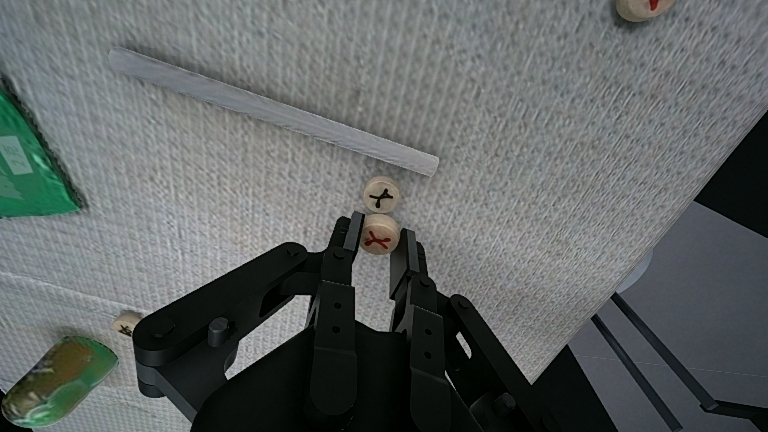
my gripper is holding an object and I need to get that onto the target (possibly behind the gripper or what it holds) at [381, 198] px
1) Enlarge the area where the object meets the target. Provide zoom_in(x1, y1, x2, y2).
zoom_in(320, 170, 440, 290)
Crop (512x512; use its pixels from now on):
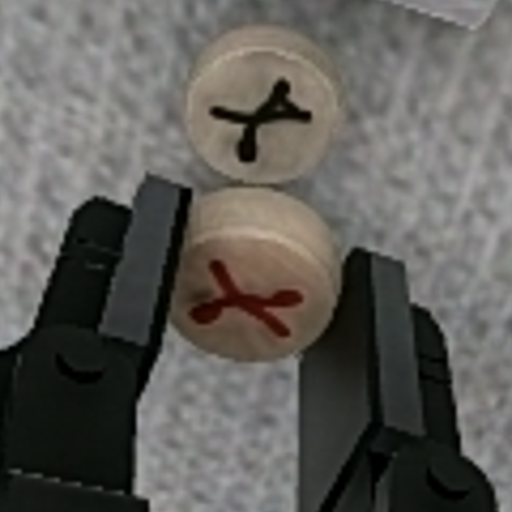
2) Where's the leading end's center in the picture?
(252, 249)
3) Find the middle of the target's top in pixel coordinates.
(262, 120)
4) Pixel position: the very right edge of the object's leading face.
(337, 259)
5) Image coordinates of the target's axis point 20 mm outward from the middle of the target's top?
(256, 185)
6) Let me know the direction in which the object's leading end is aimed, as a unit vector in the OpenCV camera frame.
[0.08, -0.60, 0.80]
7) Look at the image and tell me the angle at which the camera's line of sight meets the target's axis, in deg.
27
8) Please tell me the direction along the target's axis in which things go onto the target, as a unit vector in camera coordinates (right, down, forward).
[0.03, -0.50, 0.86]
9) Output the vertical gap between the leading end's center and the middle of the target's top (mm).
23.2
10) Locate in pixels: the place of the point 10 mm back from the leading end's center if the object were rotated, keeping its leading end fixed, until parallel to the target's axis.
(249, 290)
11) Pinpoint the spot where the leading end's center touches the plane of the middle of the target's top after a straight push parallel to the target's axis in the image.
(259, 169)
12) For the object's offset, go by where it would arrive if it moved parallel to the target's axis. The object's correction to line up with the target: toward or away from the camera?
Toward
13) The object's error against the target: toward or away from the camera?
Away
